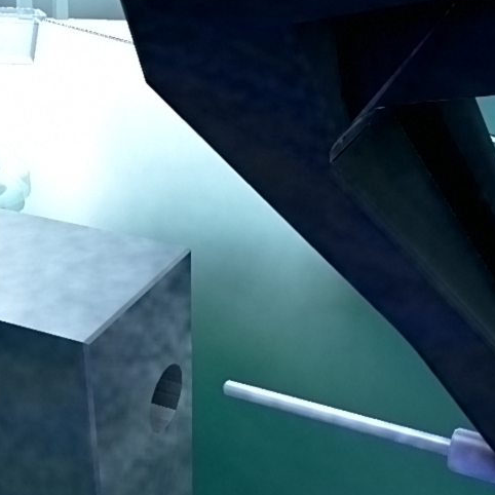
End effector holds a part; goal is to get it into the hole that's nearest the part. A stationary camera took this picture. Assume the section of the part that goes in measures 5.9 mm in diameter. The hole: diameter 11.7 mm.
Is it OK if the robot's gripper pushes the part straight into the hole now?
No. Swing the part's rear end 8° away from the camera, pivoting on its leading end. Shift the part 4.3 mm down in the image. Then push it straight in.

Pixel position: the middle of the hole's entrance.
(166, 398)

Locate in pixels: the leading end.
(225, 386)

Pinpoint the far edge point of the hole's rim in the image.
(179, 400)

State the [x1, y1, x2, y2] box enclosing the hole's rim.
[149, 363, 182, 433]

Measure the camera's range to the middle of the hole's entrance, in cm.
12.2 cm

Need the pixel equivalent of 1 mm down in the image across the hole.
6.2

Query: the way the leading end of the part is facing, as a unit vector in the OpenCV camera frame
[-0.89, -0.16, 0.44]

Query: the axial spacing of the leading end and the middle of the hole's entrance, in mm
9.8 mm

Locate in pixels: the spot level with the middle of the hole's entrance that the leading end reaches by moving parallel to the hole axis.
(170, 372)

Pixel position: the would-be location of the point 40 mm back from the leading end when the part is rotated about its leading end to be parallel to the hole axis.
(479, 455)

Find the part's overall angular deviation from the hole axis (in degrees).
8°
